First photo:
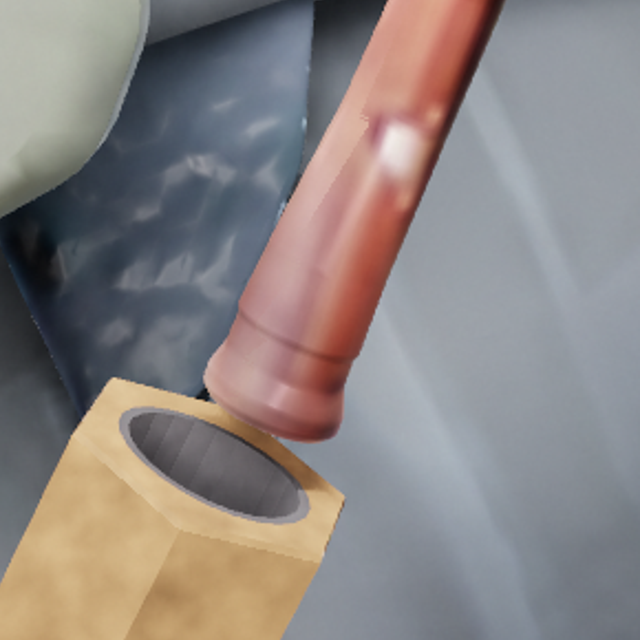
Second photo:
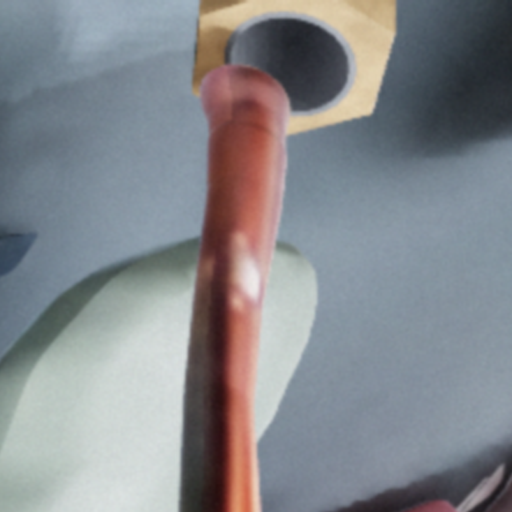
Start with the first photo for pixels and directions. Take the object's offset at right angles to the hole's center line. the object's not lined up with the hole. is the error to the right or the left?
to the right

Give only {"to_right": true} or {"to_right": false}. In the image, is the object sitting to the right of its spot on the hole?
{"to_right": true}

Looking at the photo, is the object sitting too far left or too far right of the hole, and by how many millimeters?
Too far right, 1.9 mm

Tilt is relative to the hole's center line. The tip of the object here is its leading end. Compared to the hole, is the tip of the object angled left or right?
Right.

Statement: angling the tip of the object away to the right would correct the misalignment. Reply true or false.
false

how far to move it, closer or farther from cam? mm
closer, 4.4 mm
